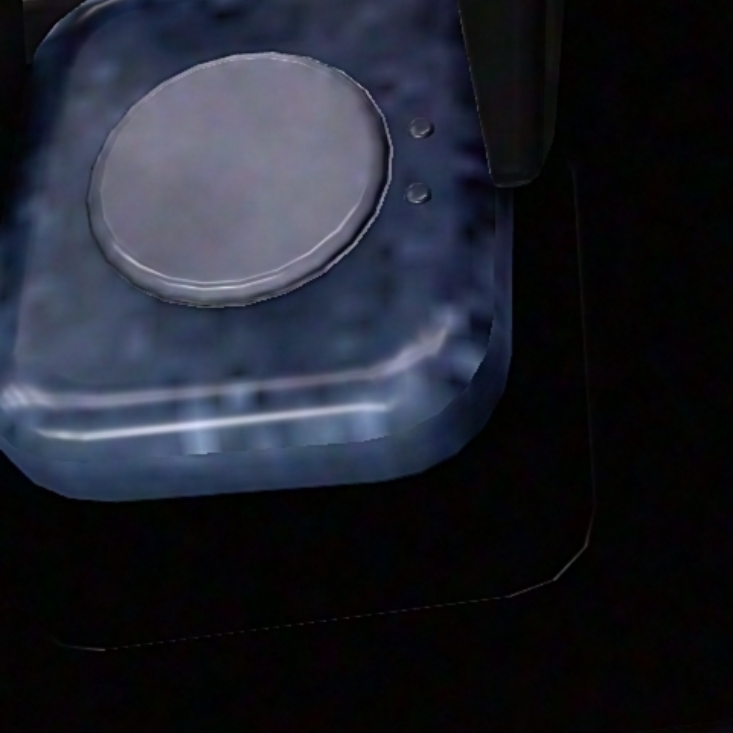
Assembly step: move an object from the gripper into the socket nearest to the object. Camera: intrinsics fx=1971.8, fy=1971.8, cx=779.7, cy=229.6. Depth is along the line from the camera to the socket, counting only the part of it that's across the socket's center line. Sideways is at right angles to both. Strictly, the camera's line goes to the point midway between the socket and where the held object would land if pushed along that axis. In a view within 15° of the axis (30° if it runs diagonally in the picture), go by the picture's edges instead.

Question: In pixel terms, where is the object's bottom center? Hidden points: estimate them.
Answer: (275, 246)
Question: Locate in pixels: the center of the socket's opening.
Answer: (310, 344)
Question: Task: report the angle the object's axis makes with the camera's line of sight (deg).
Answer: 36°
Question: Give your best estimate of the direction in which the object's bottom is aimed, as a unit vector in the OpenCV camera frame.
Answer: [0.05, 0.53, 0.85]
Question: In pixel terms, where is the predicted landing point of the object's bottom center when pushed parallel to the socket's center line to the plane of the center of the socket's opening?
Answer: (308, 323)
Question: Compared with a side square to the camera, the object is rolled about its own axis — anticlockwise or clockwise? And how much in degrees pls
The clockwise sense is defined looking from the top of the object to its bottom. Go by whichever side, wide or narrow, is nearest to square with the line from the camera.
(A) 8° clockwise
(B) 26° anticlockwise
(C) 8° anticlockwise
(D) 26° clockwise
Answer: D
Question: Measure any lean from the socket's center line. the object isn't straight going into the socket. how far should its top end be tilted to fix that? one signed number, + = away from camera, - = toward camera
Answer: +6°
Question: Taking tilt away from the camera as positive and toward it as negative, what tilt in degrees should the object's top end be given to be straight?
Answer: +6°
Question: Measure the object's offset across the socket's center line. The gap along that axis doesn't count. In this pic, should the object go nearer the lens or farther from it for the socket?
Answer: Nearer
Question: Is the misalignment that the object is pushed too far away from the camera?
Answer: Yes
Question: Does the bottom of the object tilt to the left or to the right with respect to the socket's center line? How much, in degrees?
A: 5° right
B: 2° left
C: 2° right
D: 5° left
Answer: C
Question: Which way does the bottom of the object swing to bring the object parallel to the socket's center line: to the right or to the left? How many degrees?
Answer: Left, 2°
